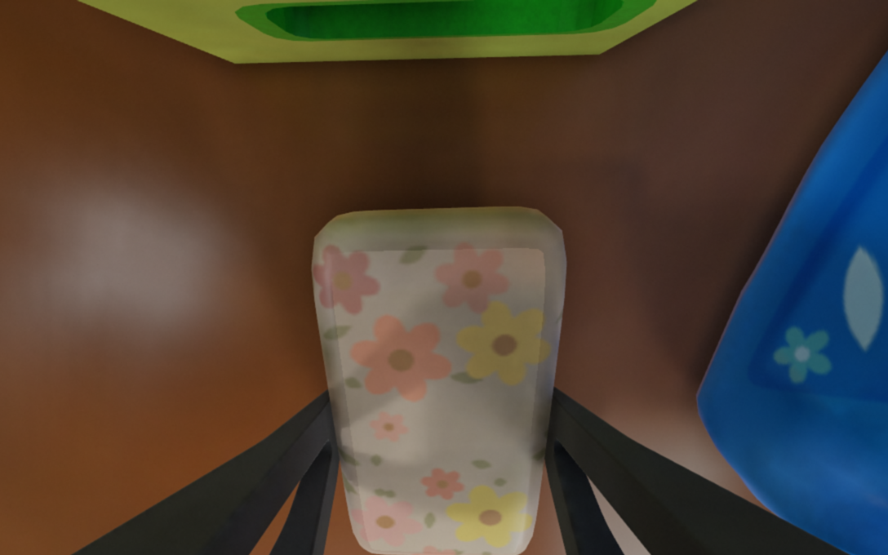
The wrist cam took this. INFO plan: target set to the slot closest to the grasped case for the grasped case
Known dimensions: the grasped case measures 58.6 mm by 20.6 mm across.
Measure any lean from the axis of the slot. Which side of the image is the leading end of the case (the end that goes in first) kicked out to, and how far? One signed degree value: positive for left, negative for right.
2.0°

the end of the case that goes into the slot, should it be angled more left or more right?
right

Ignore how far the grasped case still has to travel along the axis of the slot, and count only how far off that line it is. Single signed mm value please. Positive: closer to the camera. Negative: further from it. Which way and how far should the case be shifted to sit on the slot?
4.9
